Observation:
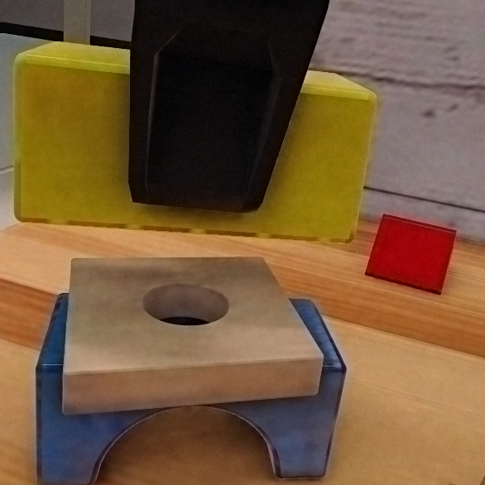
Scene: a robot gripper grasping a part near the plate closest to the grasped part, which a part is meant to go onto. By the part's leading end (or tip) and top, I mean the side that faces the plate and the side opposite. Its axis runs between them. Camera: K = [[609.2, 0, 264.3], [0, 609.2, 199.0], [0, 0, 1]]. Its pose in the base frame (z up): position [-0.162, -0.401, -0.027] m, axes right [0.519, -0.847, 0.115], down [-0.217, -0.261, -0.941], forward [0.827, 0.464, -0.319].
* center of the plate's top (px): (184, 301)
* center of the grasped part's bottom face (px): (190, 210)
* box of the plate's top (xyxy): [61, 255, 327, 372]
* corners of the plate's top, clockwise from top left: (68, 256), (263, 255), (327, 356), (61, 372)
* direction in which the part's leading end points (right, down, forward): [-0.12, 0.95, 0.30]
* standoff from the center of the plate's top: 18.1 mm
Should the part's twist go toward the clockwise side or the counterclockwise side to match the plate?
counterclockwise
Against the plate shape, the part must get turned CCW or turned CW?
CCW
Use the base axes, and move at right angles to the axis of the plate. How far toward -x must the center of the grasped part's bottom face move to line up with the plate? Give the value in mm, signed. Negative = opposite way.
3.2
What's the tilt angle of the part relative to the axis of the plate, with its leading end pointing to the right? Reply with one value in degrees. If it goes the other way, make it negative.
-1
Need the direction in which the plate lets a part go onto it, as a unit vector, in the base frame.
[0.00, 0.00, -1.00]
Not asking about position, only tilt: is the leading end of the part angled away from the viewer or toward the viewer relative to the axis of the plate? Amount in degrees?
toward, 1 degree
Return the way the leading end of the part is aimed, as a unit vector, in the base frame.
[-0.02, 0.00, -1.00]
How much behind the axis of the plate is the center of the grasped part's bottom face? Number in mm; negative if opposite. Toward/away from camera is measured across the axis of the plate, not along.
4.2
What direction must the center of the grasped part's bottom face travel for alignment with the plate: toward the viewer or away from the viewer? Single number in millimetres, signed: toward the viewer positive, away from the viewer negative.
4.2
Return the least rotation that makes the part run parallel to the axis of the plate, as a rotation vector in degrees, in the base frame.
[0, -1, 0]
